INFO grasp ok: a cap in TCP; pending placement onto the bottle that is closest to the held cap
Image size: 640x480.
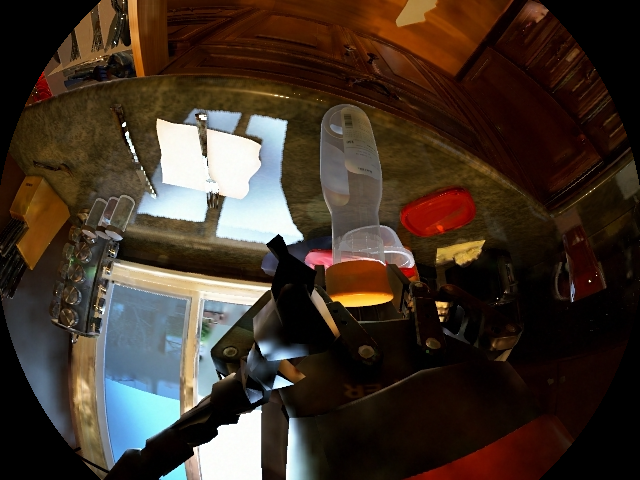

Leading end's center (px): (355, 270)
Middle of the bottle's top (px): (359, 267)
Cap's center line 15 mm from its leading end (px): (356, 290)
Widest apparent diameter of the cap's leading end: 60 px
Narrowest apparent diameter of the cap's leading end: 18 px
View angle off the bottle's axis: 72°
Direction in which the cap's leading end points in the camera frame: [0.00, -0.90, 0.43]
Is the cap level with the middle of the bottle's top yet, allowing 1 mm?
No
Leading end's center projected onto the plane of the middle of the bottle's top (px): (355, 266)
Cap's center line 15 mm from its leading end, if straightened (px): (356, 290)
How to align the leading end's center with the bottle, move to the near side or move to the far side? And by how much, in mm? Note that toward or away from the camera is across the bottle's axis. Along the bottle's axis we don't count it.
Hard to tell from this view: somewhere between 1.0 mm to the far side and 12.0 mm to the far side. I'd look again from closer, or from another side.
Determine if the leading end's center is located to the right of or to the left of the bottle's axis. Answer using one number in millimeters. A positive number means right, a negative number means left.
-2.6
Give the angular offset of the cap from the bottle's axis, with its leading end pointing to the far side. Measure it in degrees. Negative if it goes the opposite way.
0
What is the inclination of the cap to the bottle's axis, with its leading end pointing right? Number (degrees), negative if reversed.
-1
